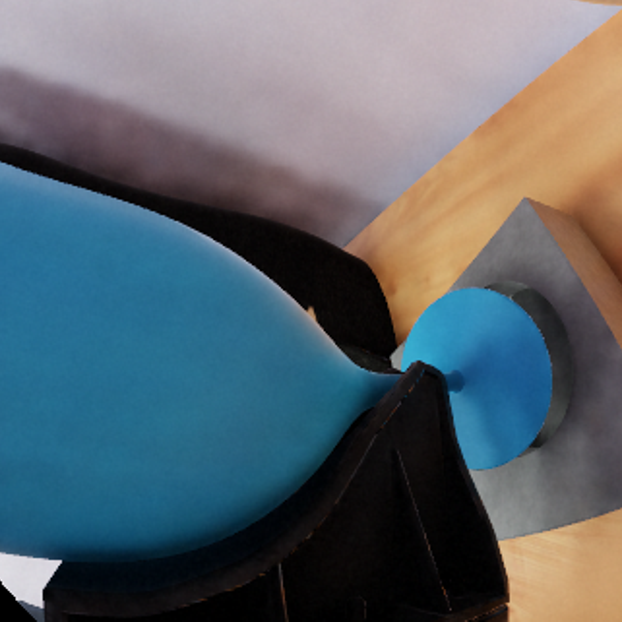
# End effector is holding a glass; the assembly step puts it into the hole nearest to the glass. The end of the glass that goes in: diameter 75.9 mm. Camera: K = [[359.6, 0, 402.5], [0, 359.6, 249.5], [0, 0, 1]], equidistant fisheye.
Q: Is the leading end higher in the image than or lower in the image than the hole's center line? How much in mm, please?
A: 3.2 mm lower

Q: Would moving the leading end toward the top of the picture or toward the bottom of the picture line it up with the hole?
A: Up

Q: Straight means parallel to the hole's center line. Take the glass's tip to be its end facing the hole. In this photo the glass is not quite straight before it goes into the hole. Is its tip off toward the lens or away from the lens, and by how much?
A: Away from the lens, 13°

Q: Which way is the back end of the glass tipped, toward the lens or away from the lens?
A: Toward the lens

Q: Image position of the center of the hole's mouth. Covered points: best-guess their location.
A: (497, 370)

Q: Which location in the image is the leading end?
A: (467, 380)

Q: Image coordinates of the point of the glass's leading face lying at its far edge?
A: (403, 382)

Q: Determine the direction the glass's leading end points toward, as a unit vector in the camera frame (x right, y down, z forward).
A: [0.73, 0.19, 0.66]

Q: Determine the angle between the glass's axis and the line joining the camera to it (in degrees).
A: 37

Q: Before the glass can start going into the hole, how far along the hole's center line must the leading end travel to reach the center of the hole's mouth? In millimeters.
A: 19.1 mm

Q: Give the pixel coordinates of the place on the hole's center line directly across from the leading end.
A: (464, 372)
